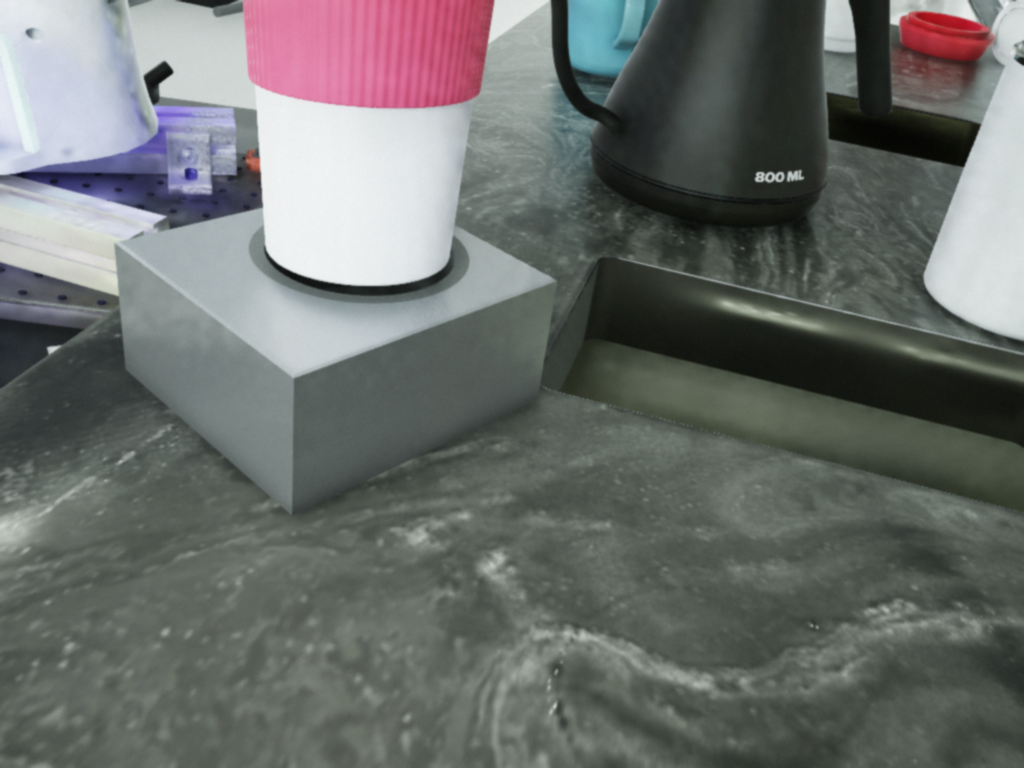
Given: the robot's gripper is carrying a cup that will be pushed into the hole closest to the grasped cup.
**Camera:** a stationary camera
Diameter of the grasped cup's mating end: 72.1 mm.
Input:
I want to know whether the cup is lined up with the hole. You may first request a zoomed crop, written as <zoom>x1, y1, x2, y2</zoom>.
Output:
<zoom>130, 0, 600, 470</zoom>
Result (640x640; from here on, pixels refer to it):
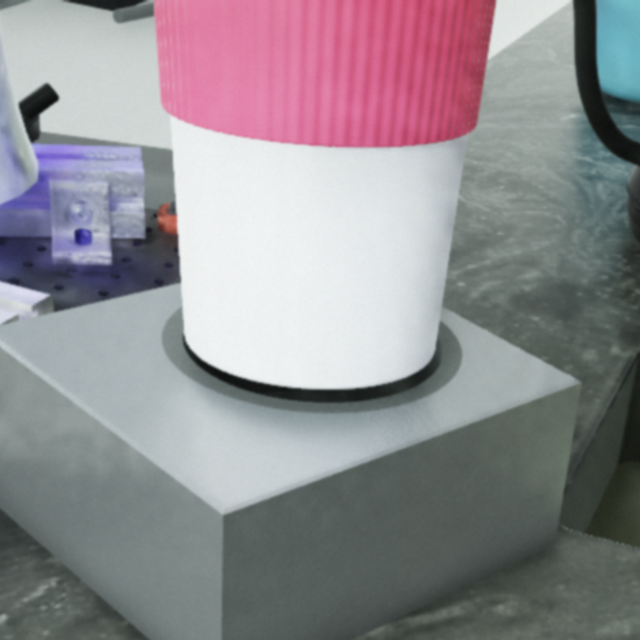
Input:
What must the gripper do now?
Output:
Tilt the cup's back end 5° towards the camera, pivoting on its leading end. Move the cup 0.9 mm right and 9.4 mm away from the camera. Then slide it straight in.
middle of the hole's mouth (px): (314, 341)
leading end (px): (311, 343)
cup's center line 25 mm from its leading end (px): (315, 255)
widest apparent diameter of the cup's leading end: 249 px
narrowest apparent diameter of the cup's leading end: 89 px
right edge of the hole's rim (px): (442, 350)
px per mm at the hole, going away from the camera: 1.5
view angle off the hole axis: 64°
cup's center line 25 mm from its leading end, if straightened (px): (315, 258)
